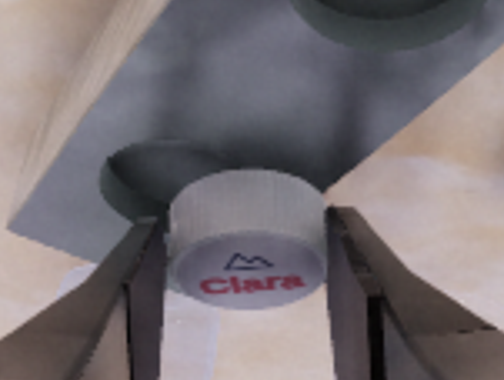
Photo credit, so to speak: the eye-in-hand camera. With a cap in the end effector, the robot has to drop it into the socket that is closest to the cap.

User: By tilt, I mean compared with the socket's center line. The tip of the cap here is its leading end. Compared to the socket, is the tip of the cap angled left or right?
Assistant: Left.
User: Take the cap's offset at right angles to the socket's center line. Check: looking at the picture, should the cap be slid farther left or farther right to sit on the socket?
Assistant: Farther left
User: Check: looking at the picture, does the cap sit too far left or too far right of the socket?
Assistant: Too far right
